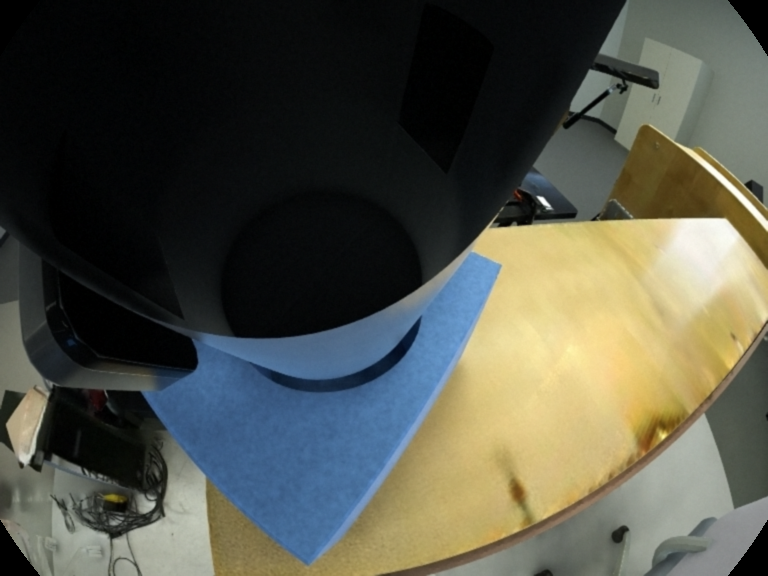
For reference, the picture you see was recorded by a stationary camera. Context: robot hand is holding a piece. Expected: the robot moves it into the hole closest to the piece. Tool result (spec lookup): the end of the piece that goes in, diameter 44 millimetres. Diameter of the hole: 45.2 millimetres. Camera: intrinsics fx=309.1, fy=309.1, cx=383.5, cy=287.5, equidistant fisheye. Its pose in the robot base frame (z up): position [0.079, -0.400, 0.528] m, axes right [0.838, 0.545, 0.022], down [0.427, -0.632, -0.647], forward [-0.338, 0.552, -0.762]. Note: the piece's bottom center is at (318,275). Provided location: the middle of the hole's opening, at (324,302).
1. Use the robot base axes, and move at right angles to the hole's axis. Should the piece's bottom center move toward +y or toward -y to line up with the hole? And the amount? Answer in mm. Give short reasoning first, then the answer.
Move to the right ≈ 0.2 mm, along [0.65, 0.76, 0.00]
Move further from the camera ≈ -0.1 mm, along [-0.76, 0.65, 0.00]
y: 0.2 × 0.76 + -0.1 × 0.65 = 0.1 mm
=> 0.1 mm +y
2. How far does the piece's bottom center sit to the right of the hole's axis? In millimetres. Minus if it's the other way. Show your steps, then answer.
Bottom at (318,275), hole at (324,302)
Gap along the axis ≈ 9.4 mm
Pushed straight in, it lands at (323,302)
Its miss has a component of 1.0 px to the left
Scale that way ≈ 4.26 px/mm
Offset = 1.0 / 4.26 = 0.2 mm
=> -0.2
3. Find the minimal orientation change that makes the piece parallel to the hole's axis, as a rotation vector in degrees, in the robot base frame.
[-15, -14, 0]
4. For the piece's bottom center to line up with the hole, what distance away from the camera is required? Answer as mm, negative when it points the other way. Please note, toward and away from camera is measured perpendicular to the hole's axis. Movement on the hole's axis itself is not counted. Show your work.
Bottom at (318,275), hole at (324,302)
Gap along the axis ≈ 9.4 mm
Pushed straight in, it lands at (323,302)
Its miss has a component of 0.2 px further from the camera
Scale that way ≈ 3.35 px/mm
Offset = 0.2 / 3.35 = 0.1 mm
=> -0.1
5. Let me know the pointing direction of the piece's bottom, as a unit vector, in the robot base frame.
[-0.24, 0.26, -0.94]
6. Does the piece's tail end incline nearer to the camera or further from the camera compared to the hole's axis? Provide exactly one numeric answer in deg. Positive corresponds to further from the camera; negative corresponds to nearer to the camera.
-21
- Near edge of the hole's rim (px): (345,391)
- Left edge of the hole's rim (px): (233,321)
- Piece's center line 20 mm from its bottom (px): (303,225)
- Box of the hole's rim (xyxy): [234, 239, 421, 392]
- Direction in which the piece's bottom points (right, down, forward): [-0.08, 0.34, 0.94]
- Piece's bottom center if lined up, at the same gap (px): (319,275)
